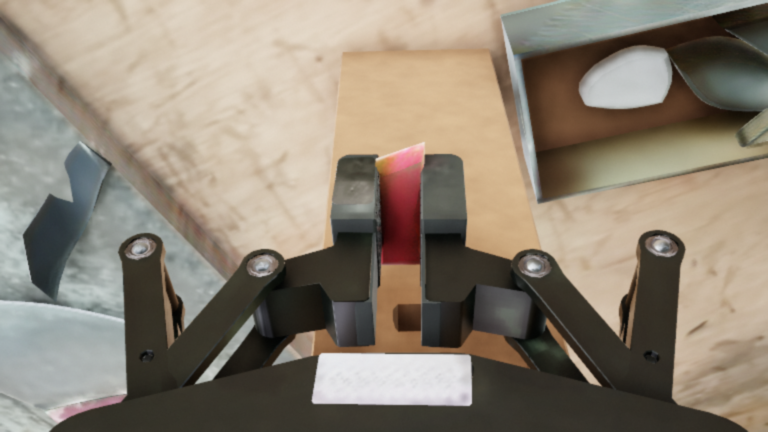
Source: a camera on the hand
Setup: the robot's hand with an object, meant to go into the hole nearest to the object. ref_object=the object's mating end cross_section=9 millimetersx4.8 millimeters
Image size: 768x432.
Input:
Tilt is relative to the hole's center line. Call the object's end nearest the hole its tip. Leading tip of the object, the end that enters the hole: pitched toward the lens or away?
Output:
Toward the lens

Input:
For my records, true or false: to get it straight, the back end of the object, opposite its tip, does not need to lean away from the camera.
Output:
True

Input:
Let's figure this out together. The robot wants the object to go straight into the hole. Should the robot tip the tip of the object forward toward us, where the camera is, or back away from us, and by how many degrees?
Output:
Back away from us, 2 degrees.

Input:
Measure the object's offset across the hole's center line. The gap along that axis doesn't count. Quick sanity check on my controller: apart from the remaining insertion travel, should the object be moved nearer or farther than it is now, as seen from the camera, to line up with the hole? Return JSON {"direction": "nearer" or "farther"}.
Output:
{"direction": "nearer"}

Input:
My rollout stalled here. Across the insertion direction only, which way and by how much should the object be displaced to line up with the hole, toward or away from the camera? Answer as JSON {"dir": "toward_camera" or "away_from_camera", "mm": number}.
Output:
{"dir": "toward_camera", "mm": 4.4}

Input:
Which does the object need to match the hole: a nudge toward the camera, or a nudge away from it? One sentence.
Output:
It needs a nudge toward the camera.

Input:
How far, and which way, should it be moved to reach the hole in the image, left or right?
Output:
4.1 mm right
